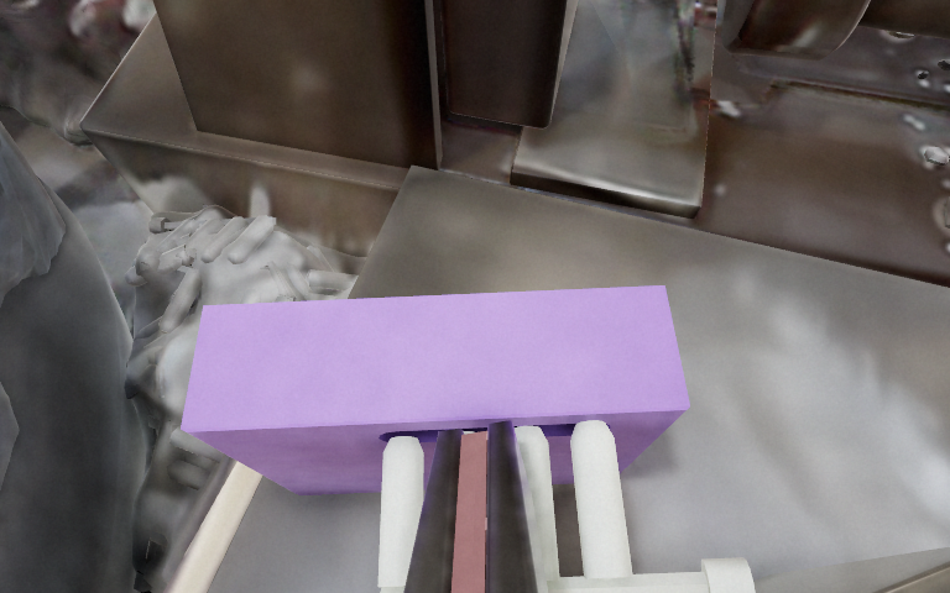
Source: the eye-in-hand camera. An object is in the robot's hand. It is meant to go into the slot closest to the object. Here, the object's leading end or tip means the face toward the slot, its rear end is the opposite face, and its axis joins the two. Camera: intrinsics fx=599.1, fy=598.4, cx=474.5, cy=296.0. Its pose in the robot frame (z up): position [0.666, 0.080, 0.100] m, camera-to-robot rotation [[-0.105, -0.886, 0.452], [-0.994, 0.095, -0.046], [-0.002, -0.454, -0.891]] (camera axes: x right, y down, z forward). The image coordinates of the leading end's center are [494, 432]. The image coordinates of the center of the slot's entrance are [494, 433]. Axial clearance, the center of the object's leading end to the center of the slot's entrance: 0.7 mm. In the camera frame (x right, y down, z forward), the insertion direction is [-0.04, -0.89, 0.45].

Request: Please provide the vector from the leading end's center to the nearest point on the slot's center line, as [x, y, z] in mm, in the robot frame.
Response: [0.0, -0.2, -3.7]

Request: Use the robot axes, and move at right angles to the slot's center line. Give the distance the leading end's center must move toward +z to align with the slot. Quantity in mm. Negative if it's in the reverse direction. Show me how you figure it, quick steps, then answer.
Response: Move to the right ≈ 0.0 mm, along [-0.06, -1.00, 0.04]
Move further from the camera ≈ 3.7 mm, along [0.00, -0.04, -1.00]
z: 0.0 × 0.04 + 3.7 × -1.0 = -3.7 mm
So: -3.7

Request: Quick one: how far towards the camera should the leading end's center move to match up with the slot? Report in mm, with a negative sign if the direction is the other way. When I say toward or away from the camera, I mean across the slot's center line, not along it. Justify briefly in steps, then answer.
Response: Leading end at [494, 432], slot at [494, 433]
Gap along the axis ≈ 0.7 mm
Pushed straight in, it lands at [494, 428]
Its miss has a component of 4.4 px nearer to the camera
Scale that way ≈ 1.2 px/mm
Offset = 4.4 / 1.2 = 3.7 mm
So: -3.7

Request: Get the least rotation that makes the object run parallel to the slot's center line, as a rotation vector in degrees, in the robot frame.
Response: [0, 0, 1]

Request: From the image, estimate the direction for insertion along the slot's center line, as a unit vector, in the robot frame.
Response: [1.00, -0.07, 0.00]

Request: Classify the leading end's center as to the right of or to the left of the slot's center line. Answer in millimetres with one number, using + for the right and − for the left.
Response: 0.0

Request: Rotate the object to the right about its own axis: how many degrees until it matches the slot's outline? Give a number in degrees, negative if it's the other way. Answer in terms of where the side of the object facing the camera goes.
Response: 11
